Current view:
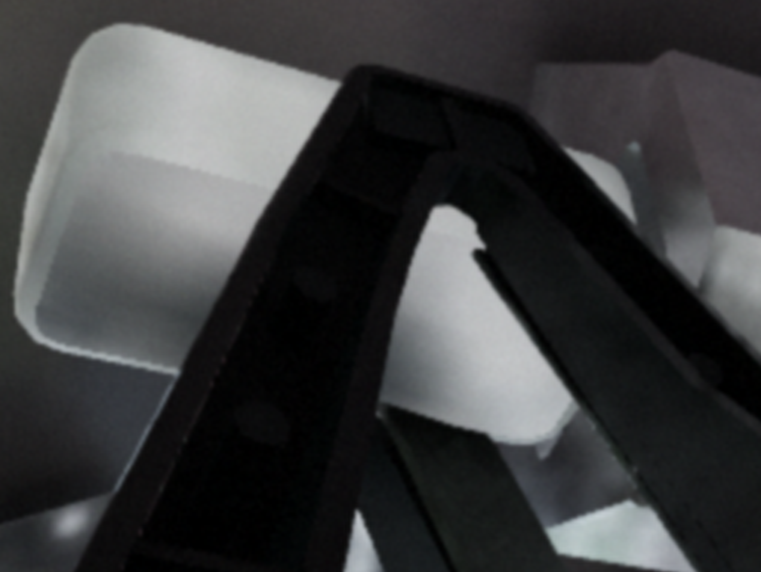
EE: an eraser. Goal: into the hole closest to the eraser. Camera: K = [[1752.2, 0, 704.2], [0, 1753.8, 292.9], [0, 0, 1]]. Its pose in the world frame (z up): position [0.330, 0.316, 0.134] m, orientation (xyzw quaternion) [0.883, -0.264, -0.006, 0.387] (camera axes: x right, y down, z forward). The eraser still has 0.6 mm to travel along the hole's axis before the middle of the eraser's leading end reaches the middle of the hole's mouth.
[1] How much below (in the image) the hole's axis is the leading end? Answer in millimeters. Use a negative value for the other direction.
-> 1
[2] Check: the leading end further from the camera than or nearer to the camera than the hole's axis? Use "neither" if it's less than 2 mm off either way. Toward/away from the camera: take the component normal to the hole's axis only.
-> Nearer
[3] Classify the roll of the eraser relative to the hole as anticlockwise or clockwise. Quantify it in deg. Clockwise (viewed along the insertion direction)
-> 1 degree clockwise
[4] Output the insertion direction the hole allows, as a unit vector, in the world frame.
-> [0.55, -0.84, 0.00]
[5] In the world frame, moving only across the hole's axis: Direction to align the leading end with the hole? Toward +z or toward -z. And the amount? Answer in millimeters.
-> 4 mm -z
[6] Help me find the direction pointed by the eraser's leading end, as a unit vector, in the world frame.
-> [0.55, -0.84, 0.01]
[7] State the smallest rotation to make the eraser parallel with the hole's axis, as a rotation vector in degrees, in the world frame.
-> [0, 0, 0]
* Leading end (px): (597, 313)
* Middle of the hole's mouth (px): (587, 301)
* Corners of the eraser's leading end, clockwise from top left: (638, 174), (665, 289), (557, 451), (539, 334)
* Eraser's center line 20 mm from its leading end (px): (356, 255)
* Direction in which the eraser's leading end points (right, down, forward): [0.87, 0.22, 0.45]
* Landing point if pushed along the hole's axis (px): (604, 315)
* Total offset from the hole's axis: 4 mm
